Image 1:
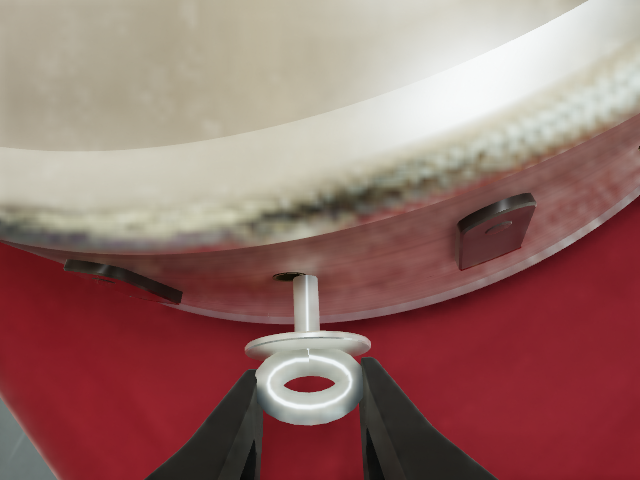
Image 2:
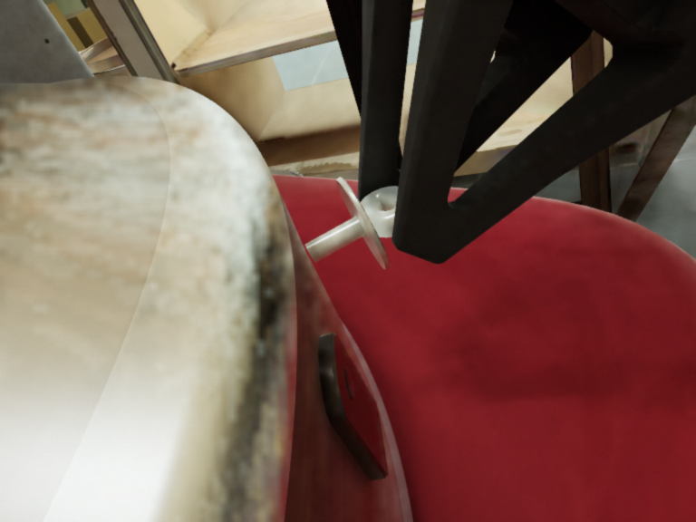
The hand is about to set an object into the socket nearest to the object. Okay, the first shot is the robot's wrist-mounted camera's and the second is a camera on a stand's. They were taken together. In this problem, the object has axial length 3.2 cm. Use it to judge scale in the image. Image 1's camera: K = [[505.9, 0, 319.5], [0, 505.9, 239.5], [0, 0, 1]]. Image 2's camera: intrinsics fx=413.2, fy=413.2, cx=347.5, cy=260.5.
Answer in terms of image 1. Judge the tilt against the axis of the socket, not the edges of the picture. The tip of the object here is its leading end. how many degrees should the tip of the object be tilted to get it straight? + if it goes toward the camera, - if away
+5°

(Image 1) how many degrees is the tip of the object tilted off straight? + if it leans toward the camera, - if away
-5°

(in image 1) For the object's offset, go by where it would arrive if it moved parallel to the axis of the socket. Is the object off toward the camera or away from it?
toward

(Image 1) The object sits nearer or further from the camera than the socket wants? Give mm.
Nearer, 2.1 mm.

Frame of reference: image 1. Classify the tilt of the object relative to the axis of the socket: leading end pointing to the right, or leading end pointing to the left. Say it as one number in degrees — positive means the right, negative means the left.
1
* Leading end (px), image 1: (305, 279)
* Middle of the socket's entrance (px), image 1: (289, 277)
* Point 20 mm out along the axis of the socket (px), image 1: (293, 365)
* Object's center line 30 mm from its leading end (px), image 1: (310, 417)
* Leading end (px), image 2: (310, 253)
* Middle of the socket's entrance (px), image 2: (312, 267)
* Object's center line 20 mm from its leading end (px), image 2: (376, 216)
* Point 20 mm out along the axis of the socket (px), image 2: (382, 235)
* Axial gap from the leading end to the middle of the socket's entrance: 1.0 mm
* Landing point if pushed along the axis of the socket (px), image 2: (306, 255)
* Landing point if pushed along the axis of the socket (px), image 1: (305, 274)
